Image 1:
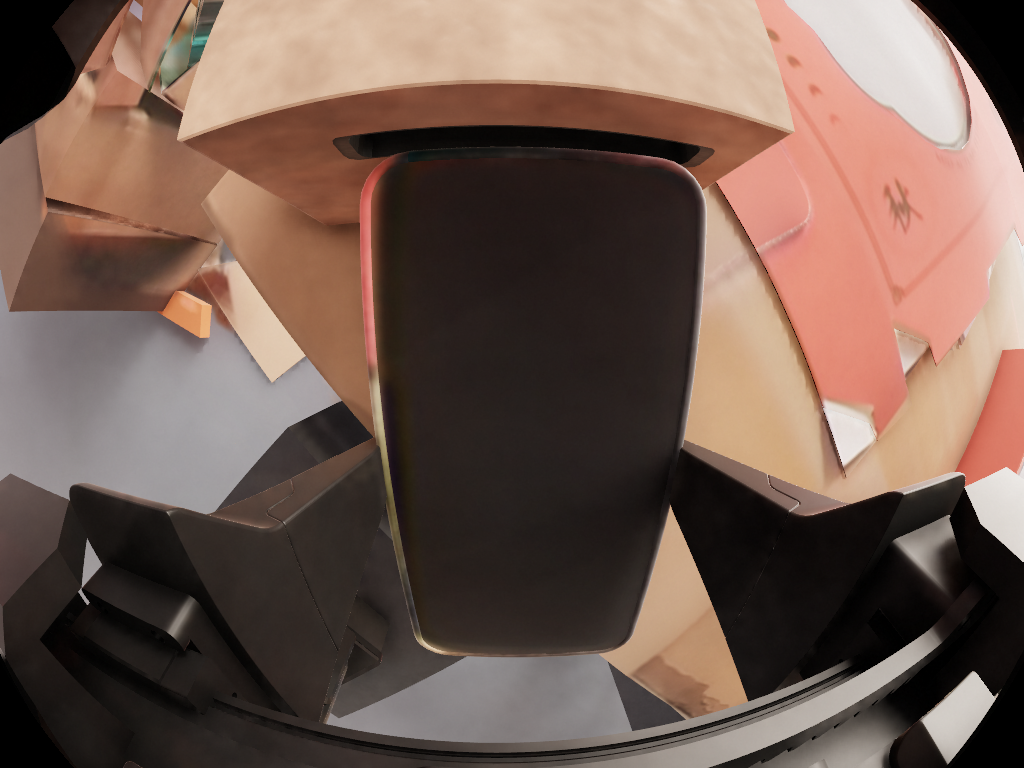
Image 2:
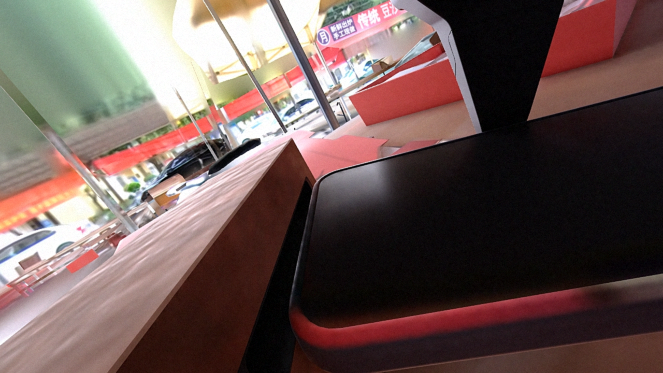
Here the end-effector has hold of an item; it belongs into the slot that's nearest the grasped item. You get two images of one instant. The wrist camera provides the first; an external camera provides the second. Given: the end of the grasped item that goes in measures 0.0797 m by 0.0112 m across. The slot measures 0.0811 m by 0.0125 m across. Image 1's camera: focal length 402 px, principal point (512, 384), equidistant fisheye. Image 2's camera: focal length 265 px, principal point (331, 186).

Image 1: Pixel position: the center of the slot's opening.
(527, 139)
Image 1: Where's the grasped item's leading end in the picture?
(536, 150)
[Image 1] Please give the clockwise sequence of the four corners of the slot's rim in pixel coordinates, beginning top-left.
(344, 137), (704, 147), (682, 166), (362, 158)
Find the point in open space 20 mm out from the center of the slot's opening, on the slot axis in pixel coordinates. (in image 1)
(528, 220)
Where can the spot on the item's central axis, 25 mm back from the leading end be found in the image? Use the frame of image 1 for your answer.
(535, 256)
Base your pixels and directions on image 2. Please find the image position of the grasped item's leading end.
(307, 238)
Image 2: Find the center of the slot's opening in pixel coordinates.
(299, 244)
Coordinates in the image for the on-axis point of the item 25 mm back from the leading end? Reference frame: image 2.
(387, 220)
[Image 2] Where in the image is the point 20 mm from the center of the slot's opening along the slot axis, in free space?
(358, 220)
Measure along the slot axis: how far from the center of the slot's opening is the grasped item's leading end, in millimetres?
2.7 mm
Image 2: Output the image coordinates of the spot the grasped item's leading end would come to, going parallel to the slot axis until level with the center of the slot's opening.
(300, 241)
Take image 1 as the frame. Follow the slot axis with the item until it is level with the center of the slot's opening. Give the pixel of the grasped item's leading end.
(536, 139)
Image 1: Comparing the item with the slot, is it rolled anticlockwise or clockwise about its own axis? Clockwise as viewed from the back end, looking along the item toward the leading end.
anticlockwise
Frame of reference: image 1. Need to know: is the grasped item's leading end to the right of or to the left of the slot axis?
right
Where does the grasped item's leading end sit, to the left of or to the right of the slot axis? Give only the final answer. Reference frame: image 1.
right
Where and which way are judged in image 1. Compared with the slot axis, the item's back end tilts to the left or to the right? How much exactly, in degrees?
left, 0.8°
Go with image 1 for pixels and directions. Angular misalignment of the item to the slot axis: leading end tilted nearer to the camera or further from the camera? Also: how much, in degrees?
nearer, 10.5°
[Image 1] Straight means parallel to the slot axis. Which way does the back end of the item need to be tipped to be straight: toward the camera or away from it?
The back end needs to be tipped toward the camera.
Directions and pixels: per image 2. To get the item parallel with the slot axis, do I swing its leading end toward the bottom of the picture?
yes
